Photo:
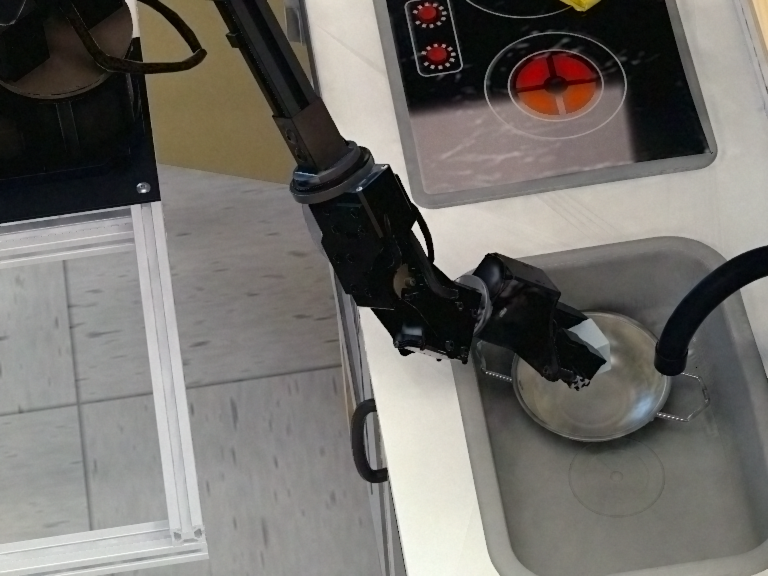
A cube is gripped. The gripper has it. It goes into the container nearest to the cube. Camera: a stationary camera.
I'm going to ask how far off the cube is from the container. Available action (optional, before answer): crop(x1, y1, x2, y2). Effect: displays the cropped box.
crop(420, 220, 750, 550)
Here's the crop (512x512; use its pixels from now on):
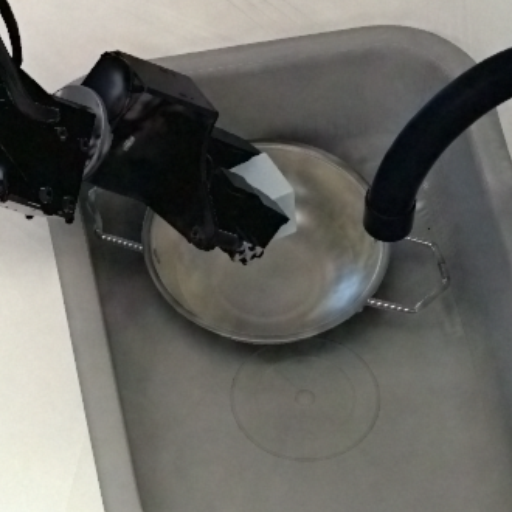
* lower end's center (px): [257, 224]
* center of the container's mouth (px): [266, 237]
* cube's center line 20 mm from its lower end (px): [253, 188]
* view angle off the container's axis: 35°
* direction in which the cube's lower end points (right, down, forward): [0.13, 0.72, 0.68]
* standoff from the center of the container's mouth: 17.6 mm
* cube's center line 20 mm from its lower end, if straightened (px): [258, 194]
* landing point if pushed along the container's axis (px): [257, 249]

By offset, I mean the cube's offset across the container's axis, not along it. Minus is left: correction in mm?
3.5 mm

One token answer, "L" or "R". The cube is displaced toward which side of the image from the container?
L

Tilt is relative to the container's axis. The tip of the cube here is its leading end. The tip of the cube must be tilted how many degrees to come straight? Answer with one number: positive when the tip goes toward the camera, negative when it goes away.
-10°

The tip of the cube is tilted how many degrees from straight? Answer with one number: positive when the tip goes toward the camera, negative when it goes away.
+10°

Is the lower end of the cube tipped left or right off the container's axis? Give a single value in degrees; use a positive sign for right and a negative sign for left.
6

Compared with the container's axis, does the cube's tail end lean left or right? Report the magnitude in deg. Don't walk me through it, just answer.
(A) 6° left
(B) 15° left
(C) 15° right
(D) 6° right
A

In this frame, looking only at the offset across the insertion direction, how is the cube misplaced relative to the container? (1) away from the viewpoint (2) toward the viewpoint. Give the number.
2

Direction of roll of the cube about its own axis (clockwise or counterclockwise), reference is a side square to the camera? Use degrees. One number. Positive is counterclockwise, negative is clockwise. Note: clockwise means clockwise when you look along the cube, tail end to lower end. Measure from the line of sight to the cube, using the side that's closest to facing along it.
24
